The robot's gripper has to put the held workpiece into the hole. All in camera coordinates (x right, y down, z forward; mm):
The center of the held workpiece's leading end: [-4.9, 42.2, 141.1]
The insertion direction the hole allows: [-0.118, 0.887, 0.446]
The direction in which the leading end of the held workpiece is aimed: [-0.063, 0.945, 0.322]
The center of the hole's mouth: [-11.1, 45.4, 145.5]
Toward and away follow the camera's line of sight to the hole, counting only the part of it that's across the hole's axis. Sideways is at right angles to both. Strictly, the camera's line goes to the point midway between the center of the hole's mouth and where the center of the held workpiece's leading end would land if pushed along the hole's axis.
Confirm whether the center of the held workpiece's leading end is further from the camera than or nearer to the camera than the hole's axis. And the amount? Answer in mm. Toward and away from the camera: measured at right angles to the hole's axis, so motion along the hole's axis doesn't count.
2.2 mm nearer
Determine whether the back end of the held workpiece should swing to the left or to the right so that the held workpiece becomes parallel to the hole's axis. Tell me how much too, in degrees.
3° right
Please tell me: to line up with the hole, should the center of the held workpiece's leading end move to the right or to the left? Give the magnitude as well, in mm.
5.6 mm left
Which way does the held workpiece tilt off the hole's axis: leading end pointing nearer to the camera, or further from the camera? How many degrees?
8° nearer
